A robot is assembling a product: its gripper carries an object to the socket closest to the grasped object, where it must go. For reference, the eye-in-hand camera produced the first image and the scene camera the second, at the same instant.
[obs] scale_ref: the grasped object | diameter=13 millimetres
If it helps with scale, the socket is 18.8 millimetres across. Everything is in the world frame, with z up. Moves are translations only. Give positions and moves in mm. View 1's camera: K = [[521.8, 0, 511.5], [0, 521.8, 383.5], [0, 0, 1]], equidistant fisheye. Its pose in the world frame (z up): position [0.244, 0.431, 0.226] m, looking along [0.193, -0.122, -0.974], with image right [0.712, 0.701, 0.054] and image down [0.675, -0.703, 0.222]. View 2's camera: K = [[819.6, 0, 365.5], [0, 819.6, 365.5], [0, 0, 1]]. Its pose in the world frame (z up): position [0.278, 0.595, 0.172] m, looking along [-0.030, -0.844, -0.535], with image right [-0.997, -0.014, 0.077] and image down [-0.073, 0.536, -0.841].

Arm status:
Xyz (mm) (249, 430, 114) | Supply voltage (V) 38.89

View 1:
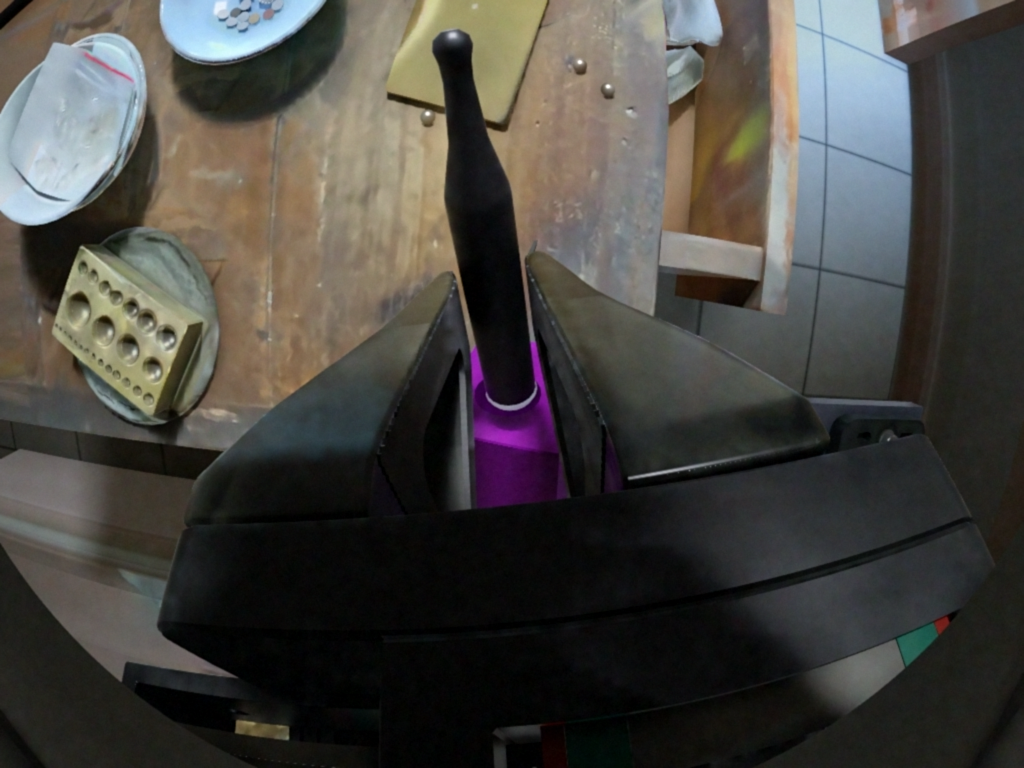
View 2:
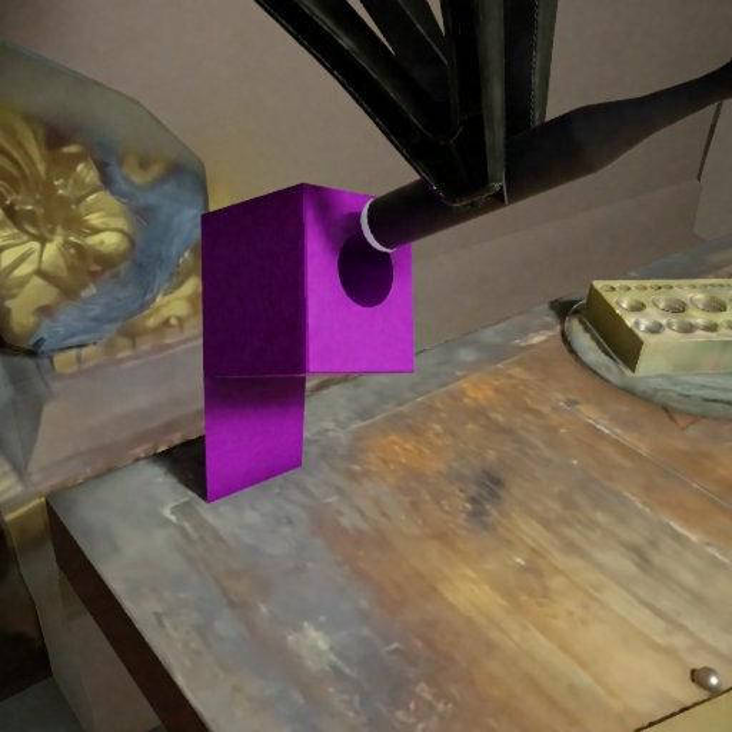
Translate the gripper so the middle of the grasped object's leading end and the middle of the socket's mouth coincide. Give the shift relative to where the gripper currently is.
(1, -2, -12)
